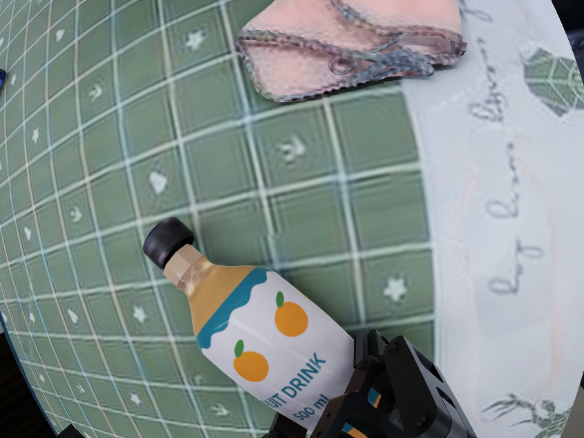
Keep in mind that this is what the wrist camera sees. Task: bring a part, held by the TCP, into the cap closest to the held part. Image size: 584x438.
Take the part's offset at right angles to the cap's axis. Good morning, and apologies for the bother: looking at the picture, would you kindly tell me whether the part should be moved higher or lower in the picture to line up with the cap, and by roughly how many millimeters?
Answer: Higher, by 3.7 mm
